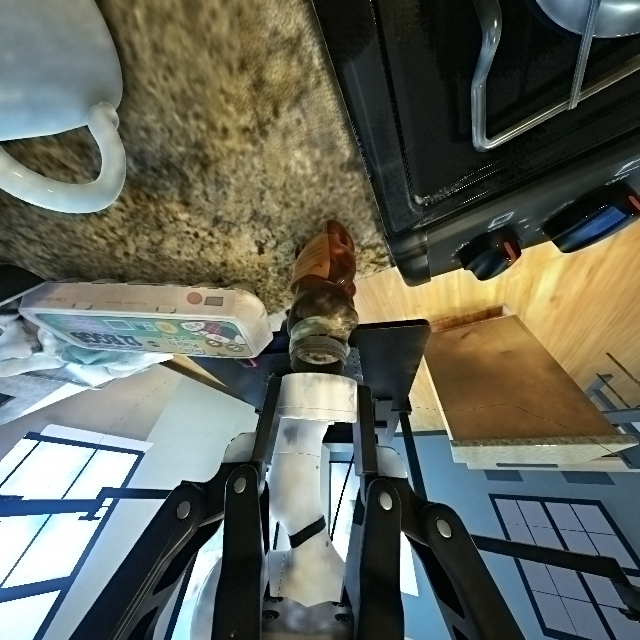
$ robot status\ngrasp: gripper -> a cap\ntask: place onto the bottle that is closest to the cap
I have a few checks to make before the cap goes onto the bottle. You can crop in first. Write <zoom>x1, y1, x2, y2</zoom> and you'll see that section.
<zoom>260, 310, 370, 420</zoom>
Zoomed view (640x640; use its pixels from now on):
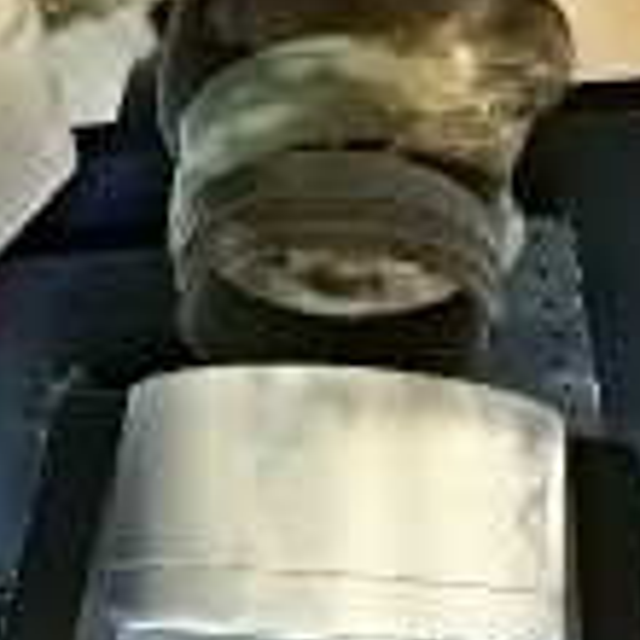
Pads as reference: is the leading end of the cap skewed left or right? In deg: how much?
0 deg
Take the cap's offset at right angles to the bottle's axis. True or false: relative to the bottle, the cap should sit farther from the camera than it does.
True
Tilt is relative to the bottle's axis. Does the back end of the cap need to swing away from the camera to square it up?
No
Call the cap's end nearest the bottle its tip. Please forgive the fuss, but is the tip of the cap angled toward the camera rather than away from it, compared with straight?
Yes
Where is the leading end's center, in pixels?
[345, 414]
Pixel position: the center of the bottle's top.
[335, 332]
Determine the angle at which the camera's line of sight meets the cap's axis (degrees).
80 deg
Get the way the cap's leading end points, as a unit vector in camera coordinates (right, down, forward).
[0.06, -0.88, 0.47]
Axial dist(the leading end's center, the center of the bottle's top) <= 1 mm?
No
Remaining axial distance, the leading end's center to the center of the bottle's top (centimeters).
1.0 cm
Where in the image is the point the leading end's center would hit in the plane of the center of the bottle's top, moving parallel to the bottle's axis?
[351, 318]
